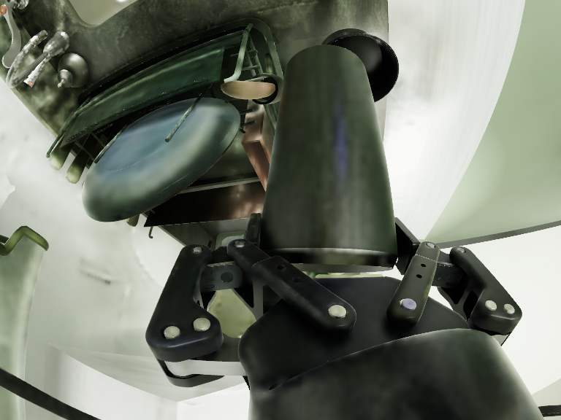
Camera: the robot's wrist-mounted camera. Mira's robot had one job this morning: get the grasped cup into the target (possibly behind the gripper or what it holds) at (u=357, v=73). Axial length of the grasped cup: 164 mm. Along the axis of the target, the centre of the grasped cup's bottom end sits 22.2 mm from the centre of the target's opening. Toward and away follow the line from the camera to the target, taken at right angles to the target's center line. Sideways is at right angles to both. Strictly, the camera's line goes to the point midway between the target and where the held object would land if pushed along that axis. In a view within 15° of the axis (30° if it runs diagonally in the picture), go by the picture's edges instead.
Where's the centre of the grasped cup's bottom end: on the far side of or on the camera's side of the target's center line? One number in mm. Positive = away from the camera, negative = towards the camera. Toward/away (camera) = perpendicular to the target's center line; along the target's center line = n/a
-19.1

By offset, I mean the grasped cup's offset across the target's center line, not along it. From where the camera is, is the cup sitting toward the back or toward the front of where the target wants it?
front

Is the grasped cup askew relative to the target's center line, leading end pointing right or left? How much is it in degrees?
right, 8°

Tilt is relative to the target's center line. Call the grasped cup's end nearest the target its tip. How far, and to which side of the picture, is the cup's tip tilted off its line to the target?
8° to the right

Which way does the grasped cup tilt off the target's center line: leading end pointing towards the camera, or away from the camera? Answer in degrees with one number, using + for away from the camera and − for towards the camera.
-10

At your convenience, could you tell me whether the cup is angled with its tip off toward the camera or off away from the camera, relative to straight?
Toward
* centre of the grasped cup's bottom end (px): (325, 76)
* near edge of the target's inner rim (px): (345, 36)
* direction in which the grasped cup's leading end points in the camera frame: [0.06, -0.95, 0.30]
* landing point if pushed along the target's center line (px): (322, 65)
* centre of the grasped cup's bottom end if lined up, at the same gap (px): (362, 84)
